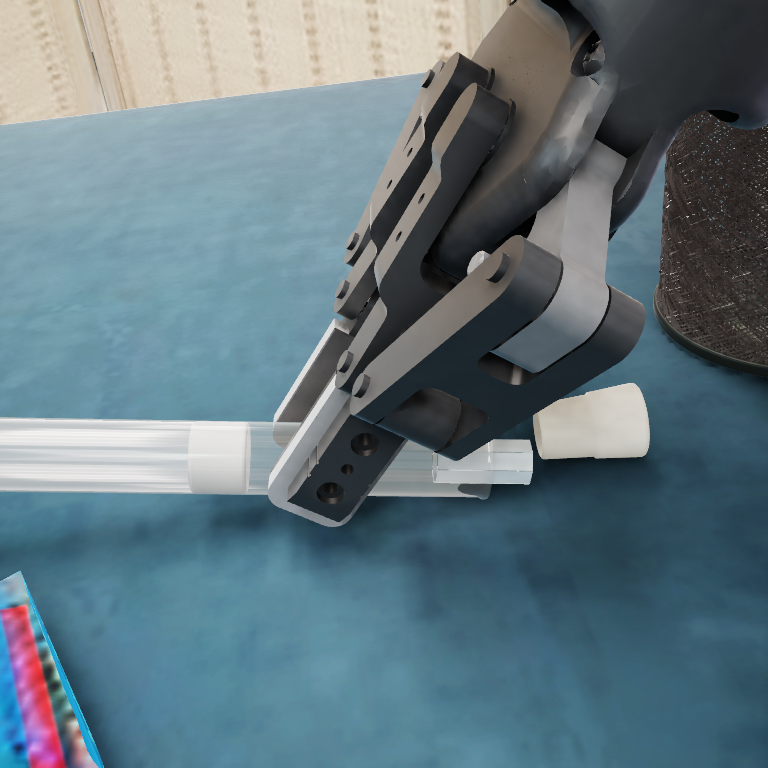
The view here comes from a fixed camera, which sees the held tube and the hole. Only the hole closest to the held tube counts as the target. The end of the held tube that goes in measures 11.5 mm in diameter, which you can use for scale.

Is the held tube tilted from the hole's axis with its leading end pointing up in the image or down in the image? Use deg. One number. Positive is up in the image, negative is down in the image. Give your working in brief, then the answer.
Leading end at (527,461)
50 mm back along its center line: (335,459)
If it were straight, that would be at (337,485)
The difference has a component of 26.3 px up in the image
At about 3.87 px/mm, that's 26.3 / 3.87 = 6.8 mm
Its tail end leans asin(6.8 / 50) = 8° that way, so its leading end points down in the image
Final answer: -8
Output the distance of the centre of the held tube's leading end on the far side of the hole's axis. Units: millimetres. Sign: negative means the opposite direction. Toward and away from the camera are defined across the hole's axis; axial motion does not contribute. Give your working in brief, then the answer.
Leading end at (527,461), hole at (537,432)
Gap along the axis ≈ 4.0 mm
Pushed straight in, it lands at (542,460)
Its miss has a component of 1.2 px toward the camera
Scale that way ≈ 0.53 px/mm
Offset = 1.2 / 0.53 = 2.3 mm
Final answer: -2.3
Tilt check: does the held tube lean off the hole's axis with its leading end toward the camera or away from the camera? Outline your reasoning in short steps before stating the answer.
If it were straight, the held tube would be seen about 83° from end-on
It's seen about 77° from end-on
Its tail end leans 83 - 77 = 6° toward the camera, so its leading end points away from the camera
Final answer: Away
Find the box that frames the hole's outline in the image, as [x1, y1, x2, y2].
[533, 407, 542, 456]
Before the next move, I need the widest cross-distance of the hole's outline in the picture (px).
49 px
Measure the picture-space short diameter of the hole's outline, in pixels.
7 px
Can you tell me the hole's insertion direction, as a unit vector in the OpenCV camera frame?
[0.99, -0.13, -0.02]
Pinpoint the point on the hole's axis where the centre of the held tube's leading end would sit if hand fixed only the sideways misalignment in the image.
(522,433)
